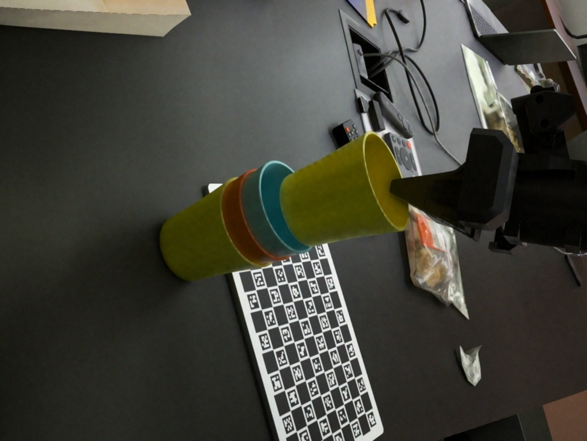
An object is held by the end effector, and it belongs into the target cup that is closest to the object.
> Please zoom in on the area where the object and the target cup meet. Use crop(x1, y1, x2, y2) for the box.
crop(220, 140, 400, 320)
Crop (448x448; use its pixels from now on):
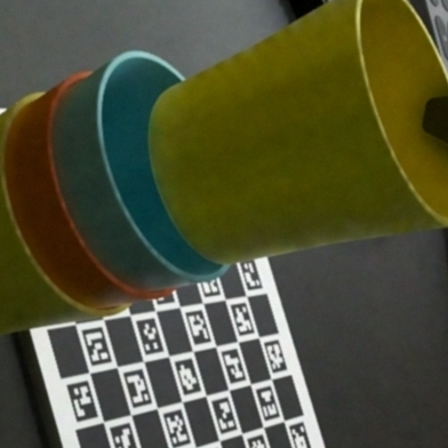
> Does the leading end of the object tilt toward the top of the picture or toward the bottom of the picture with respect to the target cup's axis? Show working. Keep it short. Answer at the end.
Leading end at [192, 179]
50 mm back along its center line: [329, 131]
If it were straight, that would be at [323, 127]
The difference has a component of 5.9 px toward the bottom of the picture
At about 3.23 px/mm, that's 5.9 / 3.23 = 1.8 mm
Its back end leans asin(1.8 / 50) = 2° that way, so its leading end points toward the top of the picture
=> up
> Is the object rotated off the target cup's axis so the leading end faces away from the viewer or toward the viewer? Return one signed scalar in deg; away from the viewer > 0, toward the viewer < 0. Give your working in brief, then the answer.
If it were straight, the object would be seen about 61° from end-on
It's seen about 64° from end-on
Its back end leans 64 - 61 = 3° away from the viewer, so its leading end points toward the viewer
=> -3
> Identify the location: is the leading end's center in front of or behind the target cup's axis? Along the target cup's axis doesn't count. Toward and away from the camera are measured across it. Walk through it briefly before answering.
Leading end at [192, 179], target cup at [172, 165]
Gap along the axis ≈ 3.2 mm
Pushed straight in, it lands at [184, 182]
Its miss has a component of 4.3 px away from the viewer
Scale that way ≈ 1.53 px/mm
Offset = 4.3 / 1.53 = 2.8 mm
=> behind
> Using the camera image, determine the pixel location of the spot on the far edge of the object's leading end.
[225, 165]
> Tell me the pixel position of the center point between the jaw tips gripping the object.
[426, 120]
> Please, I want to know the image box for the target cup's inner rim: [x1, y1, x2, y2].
[102, 57, 237, 274]
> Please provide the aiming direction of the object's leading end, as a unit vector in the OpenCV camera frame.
[-0.85, 0.29, 0.44]
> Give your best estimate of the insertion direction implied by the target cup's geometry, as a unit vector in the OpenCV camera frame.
[-0.81, 0.31, 0.50]
